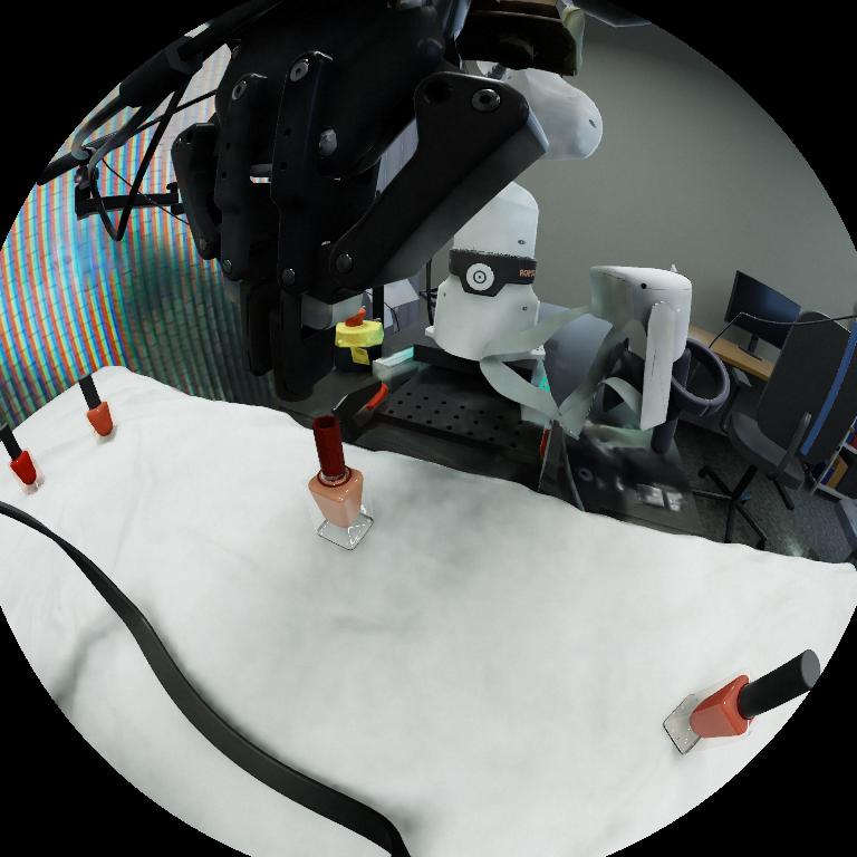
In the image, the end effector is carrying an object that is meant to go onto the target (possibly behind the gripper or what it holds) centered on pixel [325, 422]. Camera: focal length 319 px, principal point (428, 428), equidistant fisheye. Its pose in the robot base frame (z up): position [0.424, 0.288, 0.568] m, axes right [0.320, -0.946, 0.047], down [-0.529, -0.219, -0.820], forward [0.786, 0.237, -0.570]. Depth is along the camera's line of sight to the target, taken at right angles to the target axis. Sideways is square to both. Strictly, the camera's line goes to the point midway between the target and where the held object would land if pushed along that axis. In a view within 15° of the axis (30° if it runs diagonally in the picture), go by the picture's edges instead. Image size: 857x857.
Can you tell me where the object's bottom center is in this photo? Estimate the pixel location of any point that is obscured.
(294, 389)
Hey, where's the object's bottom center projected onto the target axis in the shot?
(319, 384)
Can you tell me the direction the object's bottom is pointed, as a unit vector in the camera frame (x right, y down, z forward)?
[-0.20, 0.72, 0.66]
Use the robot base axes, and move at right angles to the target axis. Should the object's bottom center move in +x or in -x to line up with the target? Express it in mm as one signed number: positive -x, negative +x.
-8
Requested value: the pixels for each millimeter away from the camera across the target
1.2
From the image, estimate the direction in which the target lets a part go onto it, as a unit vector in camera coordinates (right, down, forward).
[-0.05, 0.82, 0.57]
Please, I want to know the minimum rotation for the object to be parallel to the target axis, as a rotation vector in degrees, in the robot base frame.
[-11, 4, 0]
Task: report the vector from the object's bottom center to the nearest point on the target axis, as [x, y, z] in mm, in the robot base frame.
[7.7, -7.7, 0.0]
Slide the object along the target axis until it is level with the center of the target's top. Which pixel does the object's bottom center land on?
(302, 428)
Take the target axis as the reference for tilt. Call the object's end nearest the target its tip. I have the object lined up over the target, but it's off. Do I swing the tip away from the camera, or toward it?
Toward the camera.
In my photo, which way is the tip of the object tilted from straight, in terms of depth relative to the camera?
Away from the camera
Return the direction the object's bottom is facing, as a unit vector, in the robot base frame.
[0.07, 0.19, -0.98]
